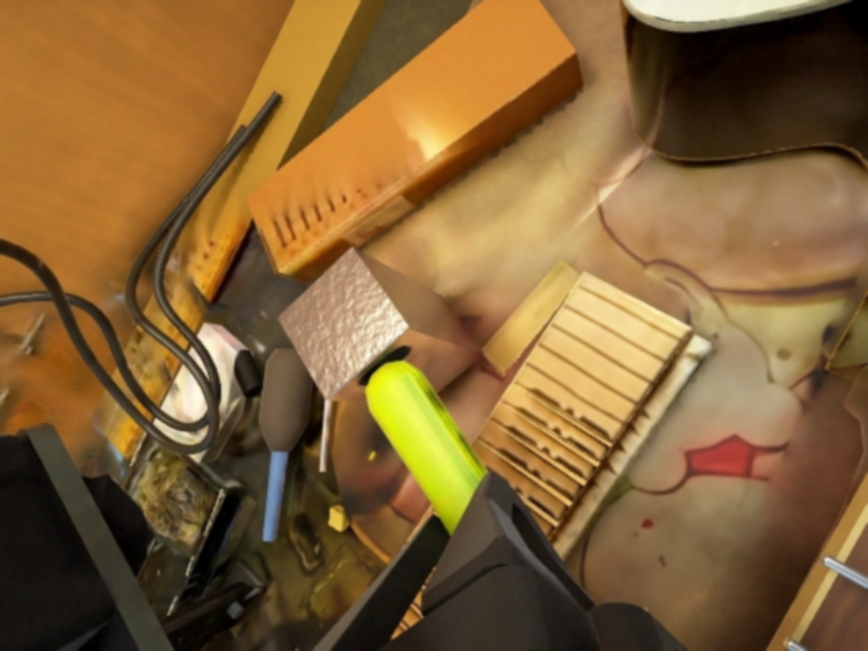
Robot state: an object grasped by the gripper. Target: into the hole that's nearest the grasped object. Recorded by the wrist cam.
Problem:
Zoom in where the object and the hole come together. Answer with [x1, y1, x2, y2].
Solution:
[280, 280, 510, 510]
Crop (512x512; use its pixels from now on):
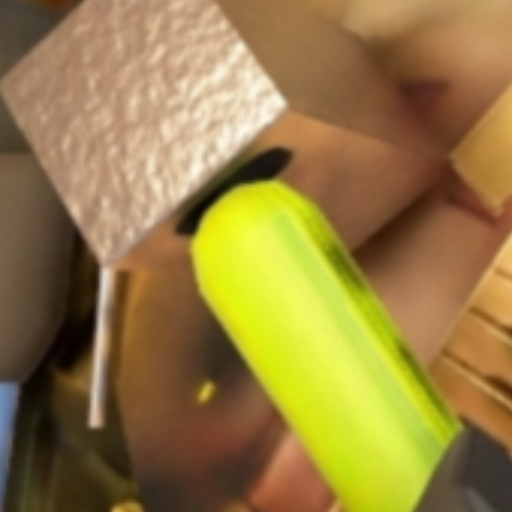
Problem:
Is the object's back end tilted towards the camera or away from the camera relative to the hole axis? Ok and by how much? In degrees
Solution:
towards, 1°
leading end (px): (229, 202)
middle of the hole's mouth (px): (234, 193)
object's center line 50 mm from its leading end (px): (395, 455)
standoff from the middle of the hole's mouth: 0.0024 m
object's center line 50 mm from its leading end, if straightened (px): (394, 456)
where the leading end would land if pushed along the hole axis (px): (222, 192)
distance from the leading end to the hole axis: 0.0042 m
